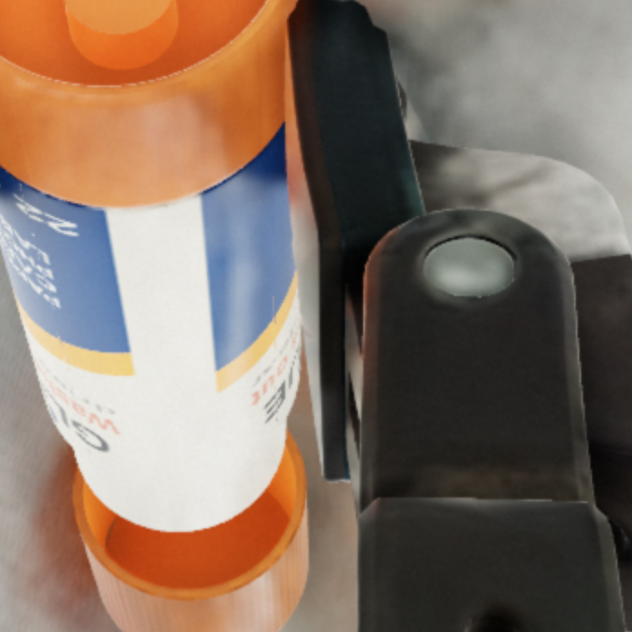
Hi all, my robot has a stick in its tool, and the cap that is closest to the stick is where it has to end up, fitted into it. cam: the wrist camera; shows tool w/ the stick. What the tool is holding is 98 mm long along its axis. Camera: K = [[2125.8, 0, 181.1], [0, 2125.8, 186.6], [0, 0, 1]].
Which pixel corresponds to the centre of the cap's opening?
(189, 487)

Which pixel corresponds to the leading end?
(179, 428)

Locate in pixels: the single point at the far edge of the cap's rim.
(173, 391)

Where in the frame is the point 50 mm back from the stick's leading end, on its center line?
(152, 233)

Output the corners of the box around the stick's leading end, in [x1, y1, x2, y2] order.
[72, 330, 285, 531]

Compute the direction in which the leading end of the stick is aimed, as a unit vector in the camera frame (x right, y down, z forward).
[0.05, 0.45, 0.89]

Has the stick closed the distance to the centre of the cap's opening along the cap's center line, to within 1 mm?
no

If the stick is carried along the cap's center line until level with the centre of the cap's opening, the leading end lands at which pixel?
(186, 474)

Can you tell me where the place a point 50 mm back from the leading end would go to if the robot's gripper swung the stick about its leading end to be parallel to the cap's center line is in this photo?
(140, 196)

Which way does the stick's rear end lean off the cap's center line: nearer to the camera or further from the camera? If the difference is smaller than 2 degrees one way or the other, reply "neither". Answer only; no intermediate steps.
nearer

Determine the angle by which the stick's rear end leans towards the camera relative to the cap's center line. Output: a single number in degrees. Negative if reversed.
4

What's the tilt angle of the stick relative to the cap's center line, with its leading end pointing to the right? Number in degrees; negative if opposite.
-1

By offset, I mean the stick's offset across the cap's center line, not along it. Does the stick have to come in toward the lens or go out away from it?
in

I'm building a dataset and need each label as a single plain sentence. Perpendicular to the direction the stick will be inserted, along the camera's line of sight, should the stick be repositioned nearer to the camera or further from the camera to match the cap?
It should be repositioned nearer to the camera.

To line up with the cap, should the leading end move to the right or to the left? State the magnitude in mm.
0 mm

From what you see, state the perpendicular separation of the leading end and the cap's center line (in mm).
2 mm
